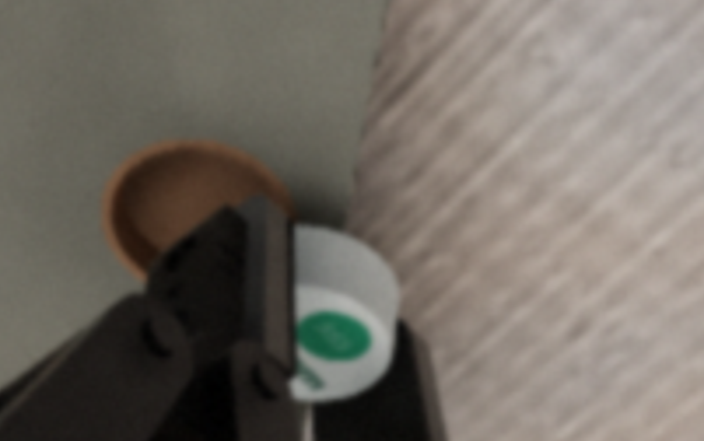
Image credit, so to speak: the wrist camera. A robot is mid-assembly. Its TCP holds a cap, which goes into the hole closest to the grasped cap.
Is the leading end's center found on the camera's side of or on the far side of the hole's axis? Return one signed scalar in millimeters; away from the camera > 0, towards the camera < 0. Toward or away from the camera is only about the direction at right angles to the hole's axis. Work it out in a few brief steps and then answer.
Leading end at (311, 285), hole at (199, 223)
Gap along the axis ≈ 6.9 mm
Pushed straight in, it lands at (315, 260)
Its miss has a component of 10.1 px away from the camera
Scale that way ≈ 4.49 px/mm
Offset = 10.1 / 4.49 = 2.2 mm
=> 2.2

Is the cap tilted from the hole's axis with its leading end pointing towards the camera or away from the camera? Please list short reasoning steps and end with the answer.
If it were straight, the cap would be seen about 41° from end-on
It's seen about 51° from end-on
Its tail end leans 51 - 41 = 10° away from the camera, so its leading end points towards the camera
=> towards

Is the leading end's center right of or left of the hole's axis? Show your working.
Leading end at (311, 285), hole at (199, 223)
Gap along the axis ≈ 6.9 mm
Pushed straight in, it lands at (315, 260)
Its miss has a component of 121.3 px right
Scale that way ≈ 5.6 px/mm
Offset = 121.3 / 5.6 = 21.7 mm
=> right
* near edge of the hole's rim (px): (215, 150)
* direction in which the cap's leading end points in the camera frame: [0.10, -0.57, 0.82]
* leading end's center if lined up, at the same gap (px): (191, 247)
